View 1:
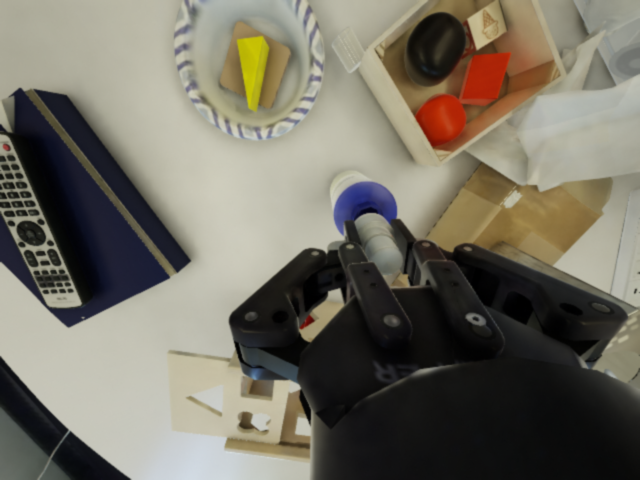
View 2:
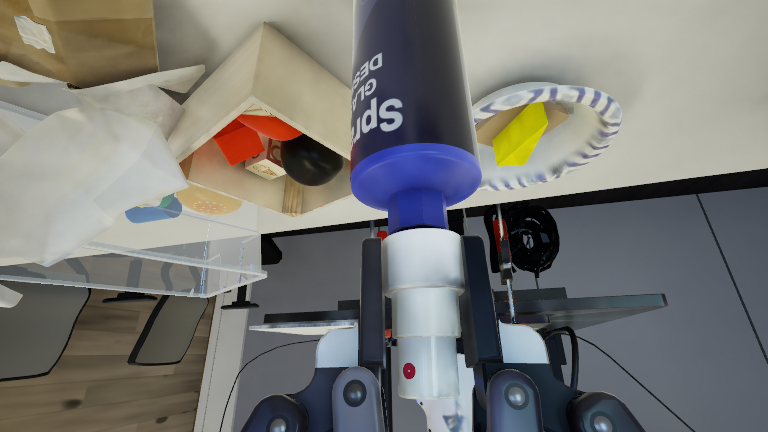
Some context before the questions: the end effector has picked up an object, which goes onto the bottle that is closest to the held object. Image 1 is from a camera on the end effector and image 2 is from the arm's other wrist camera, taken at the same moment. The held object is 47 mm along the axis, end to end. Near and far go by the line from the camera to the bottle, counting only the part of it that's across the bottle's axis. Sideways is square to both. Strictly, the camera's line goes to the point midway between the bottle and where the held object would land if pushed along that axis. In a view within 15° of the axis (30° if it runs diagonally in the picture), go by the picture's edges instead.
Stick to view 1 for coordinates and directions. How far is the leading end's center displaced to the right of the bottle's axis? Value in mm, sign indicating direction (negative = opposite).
-4
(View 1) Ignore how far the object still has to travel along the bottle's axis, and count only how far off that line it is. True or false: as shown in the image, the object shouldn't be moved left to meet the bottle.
True
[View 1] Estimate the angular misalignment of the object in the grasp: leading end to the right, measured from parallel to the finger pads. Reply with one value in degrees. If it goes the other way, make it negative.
0
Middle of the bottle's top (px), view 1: (369,220)
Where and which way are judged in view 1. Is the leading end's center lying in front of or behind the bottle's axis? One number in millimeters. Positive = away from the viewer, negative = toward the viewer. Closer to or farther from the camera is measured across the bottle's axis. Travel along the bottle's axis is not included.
6
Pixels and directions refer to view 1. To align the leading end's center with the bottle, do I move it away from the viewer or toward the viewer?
Toward
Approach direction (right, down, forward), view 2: [-0.02, -0.92, 0.38]
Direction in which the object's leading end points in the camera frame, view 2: [-0.01, -0.92, 0.40]
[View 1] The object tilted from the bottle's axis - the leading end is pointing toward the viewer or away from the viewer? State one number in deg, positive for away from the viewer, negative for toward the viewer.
-1
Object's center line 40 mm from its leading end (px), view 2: (429,370)
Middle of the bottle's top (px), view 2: (419,234)
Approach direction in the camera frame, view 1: [0.01, -0.35, 0.94]
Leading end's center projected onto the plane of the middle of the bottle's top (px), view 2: (420,227)
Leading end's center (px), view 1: (369,231)
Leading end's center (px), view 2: (421,241)
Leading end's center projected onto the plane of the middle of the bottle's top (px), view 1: (368,229)
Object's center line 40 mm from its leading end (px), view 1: (382,255)
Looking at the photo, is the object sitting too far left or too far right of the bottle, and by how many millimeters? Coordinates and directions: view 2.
Too far right, 1 mm
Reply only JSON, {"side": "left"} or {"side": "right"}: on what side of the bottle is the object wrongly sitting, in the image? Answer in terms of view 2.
{"side": "right"}
